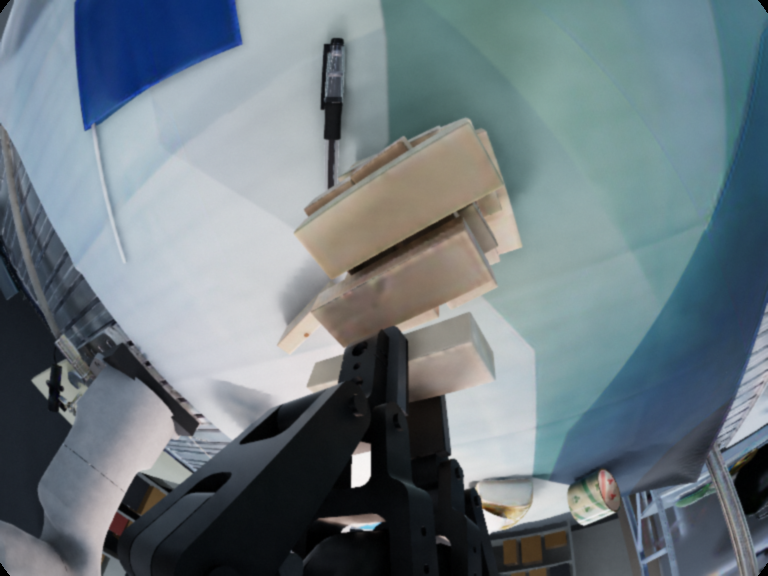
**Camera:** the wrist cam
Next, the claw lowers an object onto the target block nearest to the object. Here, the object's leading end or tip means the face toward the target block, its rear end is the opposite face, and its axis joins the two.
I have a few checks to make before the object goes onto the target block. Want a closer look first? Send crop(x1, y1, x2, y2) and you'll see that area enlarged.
crop(260, 150, 540, 430)
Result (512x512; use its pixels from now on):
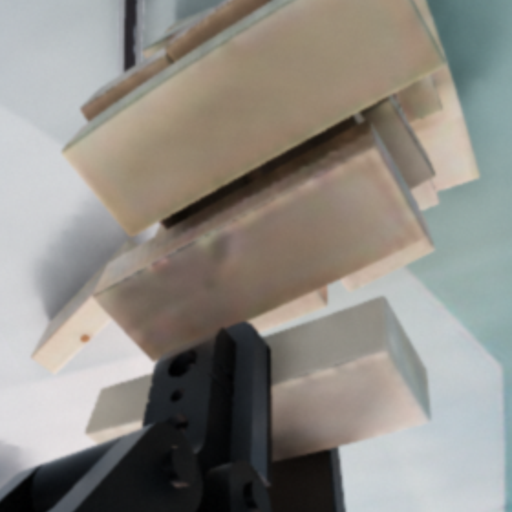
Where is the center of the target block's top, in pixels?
(248, 270)
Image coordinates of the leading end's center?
(252, 382)
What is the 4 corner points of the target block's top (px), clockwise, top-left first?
(87, 296), (375, 141), (431, 239), (153, 365)
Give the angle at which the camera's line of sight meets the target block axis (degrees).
36 deg
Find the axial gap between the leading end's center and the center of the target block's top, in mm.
10.7 mm
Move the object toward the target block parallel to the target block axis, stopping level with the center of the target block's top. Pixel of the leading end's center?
(256, 350)
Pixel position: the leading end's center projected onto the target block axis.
(243, 300)
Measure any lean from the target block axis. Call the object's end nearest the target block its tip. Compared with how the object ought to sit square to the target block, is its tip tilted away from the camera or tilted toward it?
Toward it
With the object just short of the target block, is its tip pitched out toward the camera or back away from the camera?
Out toward the camera
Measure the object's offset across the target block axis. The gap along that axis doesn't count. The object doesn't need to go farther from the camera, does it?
No, it doesn't.
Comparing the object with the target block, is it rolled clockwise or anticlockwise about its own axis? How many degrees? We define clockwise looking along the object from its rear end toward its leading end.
Clockwise, 2 deg
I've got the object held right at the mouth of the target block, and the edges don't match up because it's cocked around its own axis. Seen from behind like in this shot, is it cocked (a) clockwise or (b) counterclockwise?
a
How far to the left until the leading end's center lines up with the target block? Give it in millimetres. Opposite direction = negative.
4.5
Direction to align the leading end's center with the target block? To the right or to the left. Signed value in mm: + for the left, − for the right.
4.5
